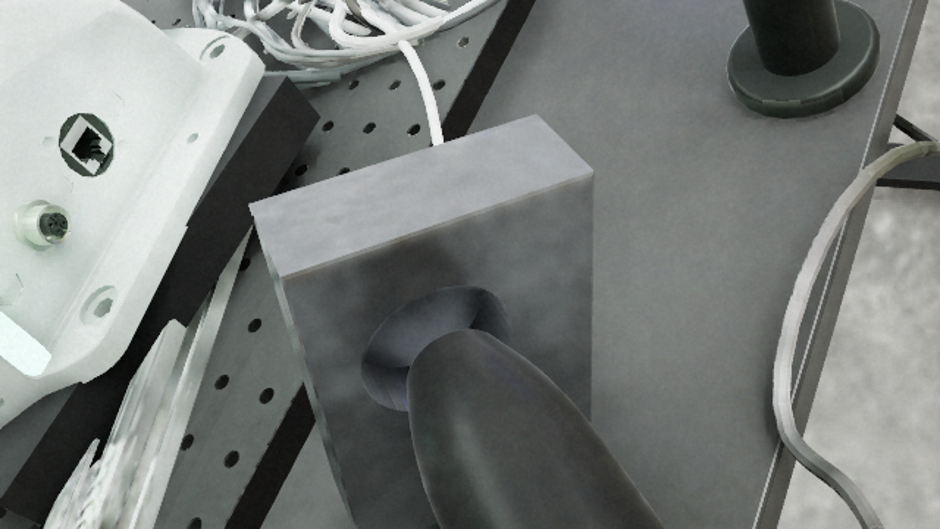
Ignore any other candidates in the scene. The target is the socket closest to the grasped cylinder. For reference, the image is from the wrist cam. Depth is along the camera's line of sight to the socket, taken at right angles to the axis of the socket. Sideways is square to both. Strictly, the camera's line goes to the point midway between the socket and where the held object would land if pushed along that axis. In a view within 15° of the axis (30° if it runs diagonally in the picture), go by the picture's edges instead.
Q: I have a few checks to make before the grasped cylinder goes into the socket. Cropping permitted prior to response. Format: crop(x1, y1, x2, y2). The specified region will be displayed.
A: crop(300, 79, 750, 529)
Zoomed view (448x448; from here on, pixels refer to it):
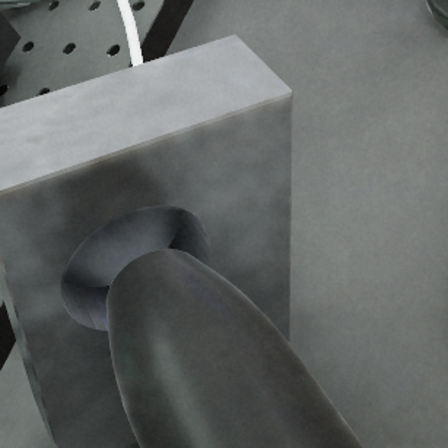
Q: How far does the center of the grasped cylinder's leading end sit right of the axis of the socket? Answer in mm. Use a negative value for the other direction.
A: 1.2
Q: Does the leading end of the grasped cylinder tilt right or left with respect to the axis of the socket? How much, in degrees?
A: Right, 1°
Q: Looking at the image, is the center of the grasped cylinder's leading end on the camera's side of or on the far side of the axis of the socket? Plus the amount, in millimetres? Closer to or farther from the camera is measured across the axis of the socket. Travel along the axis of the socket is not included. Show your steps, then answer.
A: Leading end at x=152, y=285, socket at x=137, y=270
Gap along the axis ≈ 0.9 mm
Pushed straight in, it lands at x=150, y=283
Its miss has a component of 17.8 px away from the camera
Scale that way ≈ 2.69 px/mm
Offset = 17.8 / 2.69 = 6.6 mm
Final answer: Far side, 6.6 mm
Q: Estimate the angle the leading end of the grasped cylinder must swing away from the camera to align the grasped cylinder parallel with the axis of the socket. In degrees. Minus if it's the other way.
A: -3
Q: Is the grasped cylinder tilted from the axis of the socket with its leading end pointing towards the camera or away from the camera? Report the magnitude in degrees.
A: Away, 3°
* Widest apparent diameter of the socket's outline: 161 px
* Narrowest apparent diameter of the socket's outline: 108 px
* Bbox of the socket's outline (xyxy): [60, 205, 209, 330]
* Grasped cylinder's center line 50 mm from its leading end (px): x=240, y=440
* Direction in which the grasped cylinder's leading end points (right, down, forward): [-0.38, -0.55, 0.75]
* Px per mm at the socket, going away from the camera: 2.7
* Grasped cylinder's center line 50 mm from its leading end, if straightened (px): x=246, y=444
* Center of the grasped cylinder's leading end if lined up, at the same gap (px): x=138, y=273
